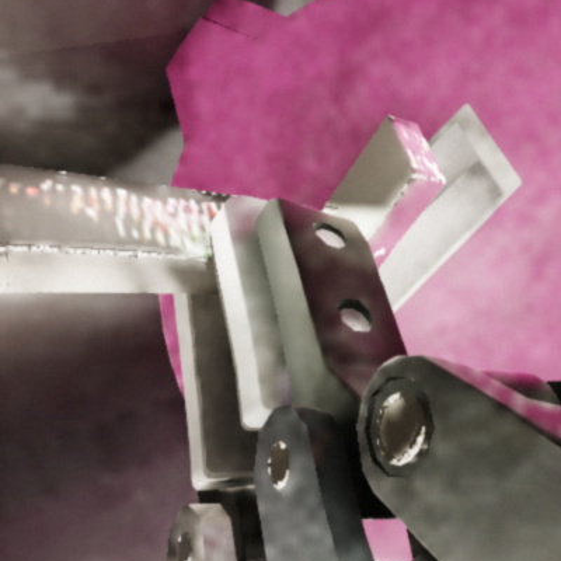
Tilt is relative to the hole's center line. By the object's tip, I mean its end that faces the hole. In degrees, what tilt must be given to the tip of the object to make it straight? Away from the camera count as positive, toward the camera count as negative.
+21°

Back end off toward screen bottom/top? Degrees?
Toward screen bottom, 2°
